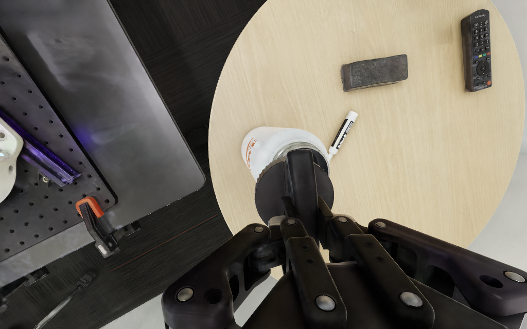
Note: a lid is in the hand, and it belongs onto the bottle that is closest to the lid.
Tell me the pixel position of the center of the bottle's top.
(303, 174)
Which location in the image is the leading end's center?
(290, 190)
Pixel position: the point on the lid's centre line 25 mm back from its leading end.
(295, 199)
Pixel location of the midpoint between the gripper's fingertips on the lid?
(300, 207)
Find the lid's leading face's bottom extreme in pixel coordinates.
(290, 224)
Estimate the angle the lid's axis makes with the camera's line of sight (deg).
20
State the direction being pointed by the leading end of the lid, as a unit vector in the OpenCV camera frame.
[-0.04, -0.18, 0.98]
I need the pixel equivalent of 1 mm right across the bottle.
0.9
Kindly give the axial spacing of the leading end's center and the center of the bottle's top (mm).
15.9
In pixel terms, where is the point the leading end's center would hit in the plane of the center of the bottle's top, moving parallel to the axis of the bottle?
(286, 186)
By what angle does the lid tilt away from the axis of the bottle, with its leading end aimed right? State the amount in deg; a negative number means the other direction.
8
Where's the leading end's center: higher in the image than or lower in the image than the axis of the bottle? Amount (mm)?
11.7 mm lower
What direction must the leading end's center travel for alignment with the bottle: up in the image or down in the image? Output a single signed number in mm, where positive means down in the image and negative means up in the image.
-11.7
